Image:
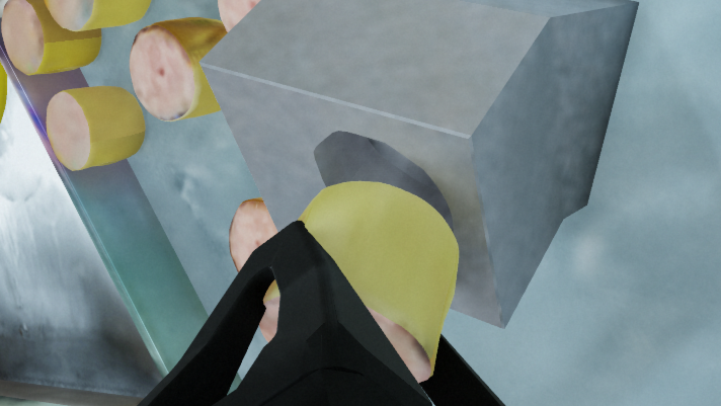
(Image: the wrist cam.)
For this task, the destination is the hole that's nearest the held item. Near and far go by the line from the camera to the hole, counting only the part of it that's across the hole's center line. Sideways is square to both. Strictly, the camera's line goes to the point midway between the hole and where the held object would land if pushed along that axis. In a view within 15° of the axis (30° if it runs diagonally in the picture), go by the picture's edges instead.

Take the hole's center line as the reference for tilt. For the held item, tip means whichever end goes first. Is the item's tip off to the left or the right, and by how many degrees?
The left, 12.3°

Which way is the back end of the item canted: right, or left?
It's canted right.

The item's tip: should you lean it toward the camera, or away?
toward

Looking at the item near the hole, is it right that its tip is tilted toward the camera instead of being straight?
No

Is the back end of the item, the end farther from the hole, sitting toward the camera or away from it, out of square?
Toward the camera

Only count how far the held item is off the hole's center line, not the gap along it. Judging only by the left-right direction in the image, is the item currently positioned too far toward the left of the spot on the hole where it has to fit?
No

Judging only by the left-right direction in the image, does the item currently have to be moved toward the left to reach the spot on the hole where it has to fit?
Yes

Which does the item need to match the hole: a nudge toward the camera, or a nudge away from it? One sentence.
It needs a nudge away from the camera.

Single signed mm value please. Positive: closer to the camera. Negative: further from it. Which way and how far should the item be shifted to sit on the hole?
-6

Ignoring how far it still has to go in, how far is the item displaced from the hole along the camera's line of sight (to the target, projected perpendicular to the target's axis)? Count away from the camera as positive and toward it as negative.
-6 mm
